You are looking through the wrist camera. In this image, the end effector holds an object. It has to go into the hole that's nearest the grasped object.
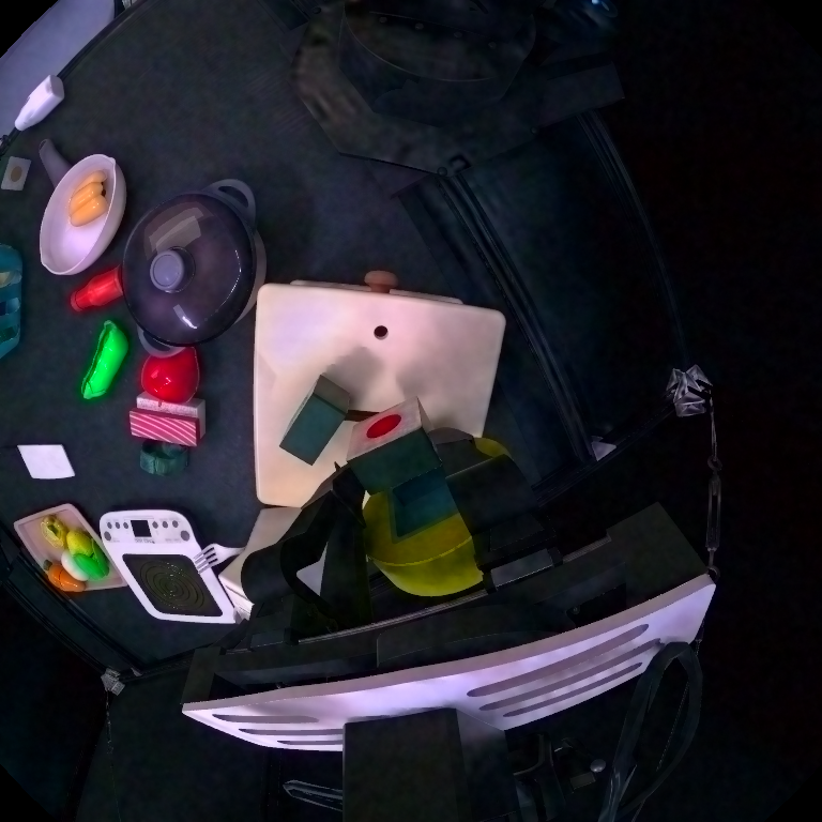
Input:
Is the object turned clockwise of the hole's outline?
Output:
Yes.

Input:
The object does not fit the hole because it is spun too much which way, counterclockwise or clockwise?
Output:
clockwise

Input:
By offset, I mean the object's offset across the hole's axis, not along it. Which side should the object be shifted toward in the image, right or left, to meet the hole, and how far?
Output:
Right, 1.7 mm

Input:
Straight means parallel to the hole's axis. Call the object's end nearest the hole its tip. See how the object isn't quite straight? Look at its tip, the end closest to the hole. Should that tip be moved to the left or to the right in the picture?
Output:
Right

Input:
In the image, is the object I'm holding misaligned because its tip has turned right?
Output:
No

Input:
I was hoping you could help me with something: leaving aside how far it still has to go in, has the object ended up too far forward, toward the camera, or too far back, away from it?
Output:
back

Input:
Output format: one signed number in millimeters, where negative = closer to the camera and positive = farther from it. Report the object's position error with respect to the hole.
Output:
16.0

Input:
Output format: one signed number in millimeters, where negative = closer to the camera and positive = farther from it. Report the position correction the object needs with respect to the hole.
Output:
-16.0
